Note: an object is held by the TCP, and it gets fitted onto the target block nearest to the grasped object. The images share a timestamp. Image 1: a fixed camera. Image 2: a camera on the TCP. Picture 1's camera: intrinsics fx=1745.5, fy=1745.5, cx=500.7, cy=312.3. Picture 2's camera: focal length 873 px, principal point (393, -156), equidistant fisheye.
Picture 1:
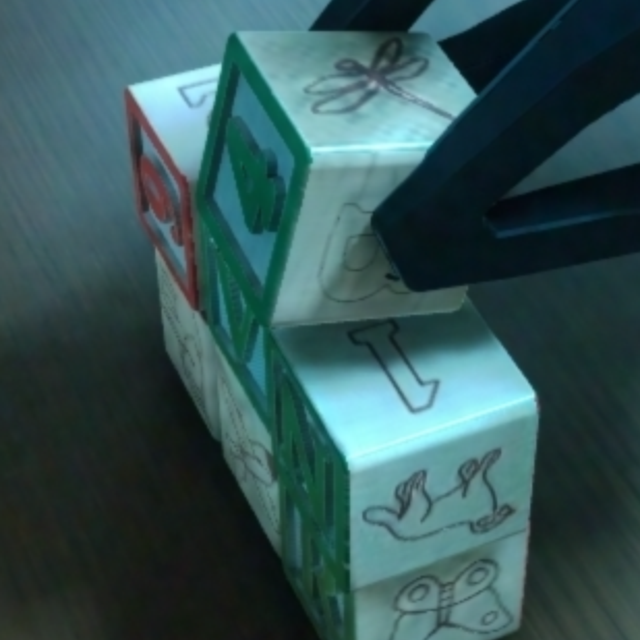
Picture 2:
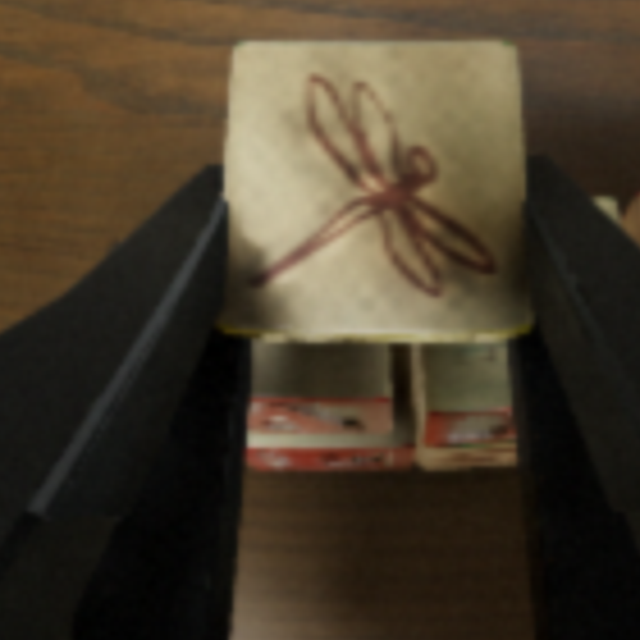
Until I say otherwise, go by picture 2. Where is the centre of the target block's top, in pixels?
(277, 293)
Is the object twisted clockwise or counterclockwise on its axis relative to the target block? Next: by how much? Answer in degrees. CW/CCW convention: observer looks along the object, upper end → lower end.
clockwise, 1 degree
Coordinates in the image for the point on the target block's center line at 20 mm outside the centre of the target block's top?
(258, 240)
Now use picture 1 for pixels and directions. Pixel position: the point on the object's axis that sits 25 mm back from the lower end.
(363, 115)
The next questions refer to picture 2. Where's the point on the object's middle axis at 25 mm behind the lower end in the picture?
(374, 192)
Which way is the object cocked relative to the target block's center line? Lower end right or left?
right
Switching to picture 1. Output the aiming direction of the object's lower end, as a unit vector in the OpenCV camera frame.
[-0.27, 0.77, 0.58]
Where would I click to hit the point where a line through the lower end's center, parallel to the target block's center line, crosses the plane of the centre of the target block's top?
(325, 310)
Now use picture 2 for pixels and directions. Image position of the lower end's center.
(381, 229)
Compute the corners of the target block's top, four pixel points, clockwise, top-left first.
(184, 192), (384, 195), (387, 401), (163, 392)
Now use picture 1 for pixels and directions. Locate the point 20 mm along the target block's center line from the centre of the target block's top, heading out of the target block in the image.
(403, 255)
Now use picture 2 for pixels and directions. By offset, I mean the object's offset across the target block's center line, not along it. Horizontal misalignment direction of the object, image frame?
right
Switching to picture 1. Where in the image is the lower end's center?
(324, 260)
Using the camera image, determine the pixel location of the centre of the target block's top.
(400, 361)
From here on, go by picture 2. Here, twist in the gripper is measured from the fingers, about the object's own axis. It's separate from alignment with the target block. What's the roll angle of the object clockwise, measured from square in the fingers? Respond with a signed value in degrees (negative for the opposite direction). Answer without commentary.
+1
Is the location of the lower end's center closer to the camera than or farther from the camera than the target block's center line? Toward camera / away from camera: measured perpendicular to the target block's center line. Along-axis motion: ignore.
farther
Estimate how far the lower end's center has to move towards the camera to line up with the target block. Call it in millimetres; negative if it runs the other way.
+3
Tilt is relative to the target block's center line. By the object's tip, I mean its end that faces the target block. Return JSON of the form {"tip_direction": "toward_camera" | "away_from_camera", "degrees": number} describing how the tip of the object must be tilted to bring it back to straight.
{"tip_direction": "toward_camera", "degrees": 13}
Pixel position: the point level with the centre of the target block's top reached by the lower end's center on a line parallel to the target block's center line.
(382, 255)
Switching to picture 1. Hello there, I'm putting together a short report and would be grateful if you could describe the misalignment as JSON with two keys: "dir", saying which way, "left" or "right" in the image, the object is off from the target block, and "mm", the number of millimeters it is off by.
{"dir": "left", "mm": 11}
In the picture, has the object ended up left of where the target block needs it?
Yes
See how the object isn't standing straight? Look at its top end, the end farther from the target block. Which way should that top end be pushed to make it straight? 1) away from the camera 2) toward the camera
2
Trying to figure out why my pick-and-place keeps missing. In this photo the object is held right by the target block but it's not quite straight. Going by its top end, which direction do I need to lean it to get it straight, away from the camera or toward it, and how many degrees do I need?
Toward the camera, 5°
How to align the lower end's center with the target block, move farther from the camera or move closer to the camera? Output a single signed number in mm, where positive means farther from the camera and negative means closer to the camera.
-11
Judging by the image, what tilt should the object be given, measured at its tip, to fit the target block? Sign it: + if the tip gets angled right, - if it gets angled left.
13°
